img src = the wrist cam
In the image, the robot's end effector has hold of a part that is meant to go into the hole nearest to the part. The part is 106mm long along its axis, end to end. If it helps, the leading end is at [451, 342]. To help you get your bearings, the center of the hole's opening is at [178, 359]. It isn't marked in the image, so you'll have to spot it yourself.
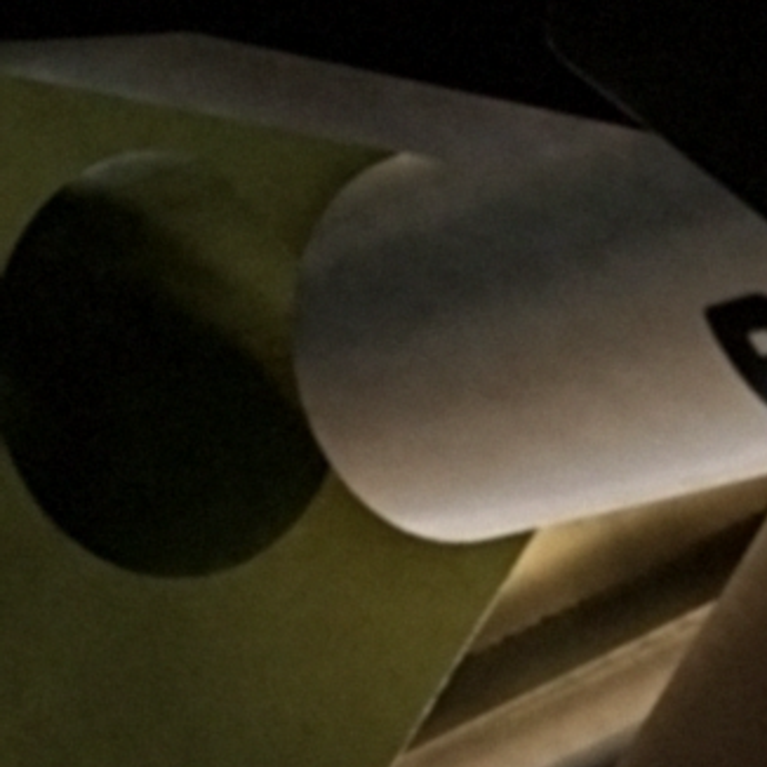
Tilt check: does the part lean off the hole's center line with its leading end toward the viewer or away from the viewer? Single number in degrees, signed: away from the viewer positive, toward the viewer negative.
1

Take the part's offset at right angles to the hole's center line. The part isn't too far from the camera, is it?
Yes, it is.

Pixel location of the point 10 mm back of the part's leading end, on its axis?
[601, 296]

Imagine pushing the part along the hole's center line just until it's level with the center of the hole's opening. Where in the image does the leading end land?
[331, 378]

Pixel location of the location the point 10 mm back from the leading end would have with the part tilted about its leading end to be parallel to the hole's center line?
[605, 296]
